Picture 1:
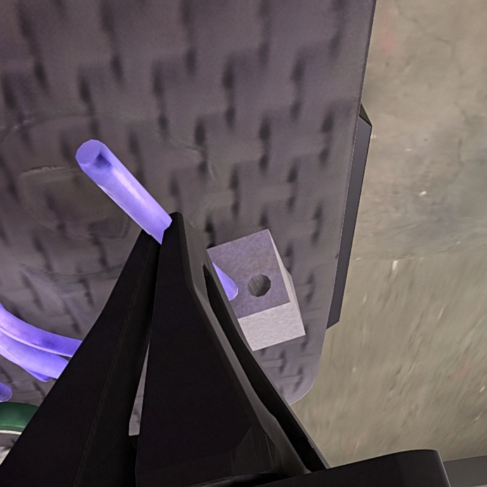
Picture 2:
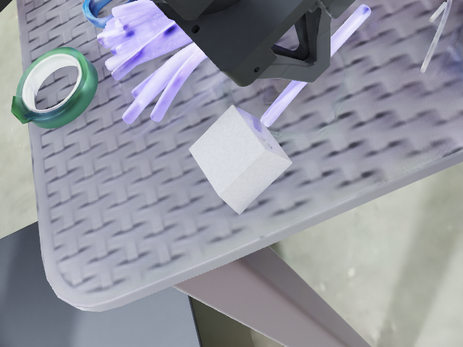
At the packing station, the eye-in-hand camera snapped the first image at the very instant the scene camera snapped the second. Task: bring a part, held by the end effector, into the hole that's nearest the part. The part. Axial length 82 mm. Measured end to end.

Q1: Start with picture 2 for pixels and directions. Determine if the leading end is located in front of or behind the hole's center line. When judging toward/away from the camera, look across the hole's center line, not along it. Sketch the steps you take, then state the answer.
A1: Picture 2: leading end at (263, 124), hole at (266, 143)
Picture 1: leading end at (230, 292), hole at (259, 285)
Let g be the gap along the axis, d the offset away from picture 2's camera, and s the offset downward in picture 2
s ≈ -8.5 mm
In picture 2 it looks 5.5 mm out along the axis: 0.98 g + 0.22 d = 5.5
In picture 1 it looks 2.5 mm out along the axis: 0.41 g + 0.85 d + 0.33 s = 2.5
Solving: g = 4.7 mm, d = 4.0 mm
So: Behind
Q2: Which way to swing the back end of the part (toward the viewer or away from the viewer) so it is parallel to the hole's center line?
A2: Toward
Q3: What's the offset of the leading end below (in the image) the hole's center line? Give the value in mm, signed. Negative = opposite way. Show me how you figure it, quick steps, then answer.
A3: Leading end at (263, 124), hole at (266, 143)
Gap along the axis ≈ 4.8 mm
Pushed straight in, it lands at (257, 130)
Its miss has a component of 15.8 px toward the top of the picture
Scale that way ≈ 1.85 px/mm
Offset = 15.8 / 1.85 = 8.5 mm
So: -8.5
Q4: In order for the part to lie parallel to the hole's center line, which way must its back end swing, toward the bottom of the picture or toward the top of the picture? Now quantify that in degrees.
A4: Down, 4°
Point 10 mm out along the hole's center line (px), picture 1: (252, 274)
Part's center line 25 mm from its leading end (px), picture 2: (294, 89)
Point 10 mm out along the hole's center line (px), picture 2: (280, 130)
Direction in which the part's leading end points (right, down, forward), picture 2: [-0.65, 0.73, 0.20]
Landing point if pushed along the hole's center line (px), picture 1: (233, 298)
